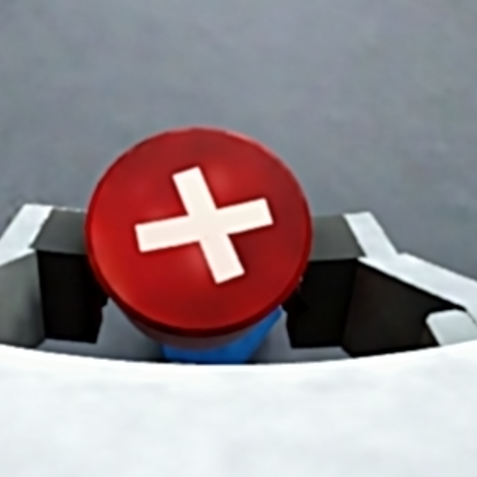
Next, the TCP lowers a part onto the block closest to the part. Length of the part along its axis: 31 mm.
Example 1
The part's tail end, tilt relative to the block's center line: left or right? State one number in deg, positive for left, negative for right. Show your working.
Bottom at (195, 271)
30 mm back along its center line: (199, 225)
If it were straight, that would be at (184, 226)
The difference has a component of 14.8 px right
At about 7.45 px/mm, that's 14.8 / 7.45 = 2.0 mm
Its tail end leans asin(2.0 / 30) = 4° that way, so its bottom points left
Final answer: -4
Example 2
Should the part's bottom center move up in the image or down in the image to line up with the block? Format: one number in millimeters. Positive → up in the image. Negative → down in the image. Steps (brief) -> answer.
Bottom at (195, 271), block at (211, 305)
Gap along the axis ≈ 28.7 mm
Pushed straight on, it lands at (201, 295)
Its miss has a component of 10.5 px up in the image
Scale that way ≈ 4.05 px/mm
Offset = 10.5 / 4.05 = 2.6 mm
Final answer: -2.6
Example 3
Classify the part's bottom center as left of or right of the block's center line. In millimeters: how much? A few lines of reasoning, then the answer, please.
Bottom at (195, 271), block at (211, 305)
Gap along the axis ≈ 28.7 mm
Pushed straight on, it lands at (201, 295)
Its miss has a component of 9.8 px left
Scale that way ≈ 4.35 px/mm
Offset = 9.8 / 4.35 = 2.3 mm
Final answer: 2.3 mm left
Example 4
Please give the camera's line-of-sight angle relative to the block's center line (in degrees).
8
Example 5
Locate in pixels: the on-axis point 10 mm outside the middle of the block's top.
(210, 299)
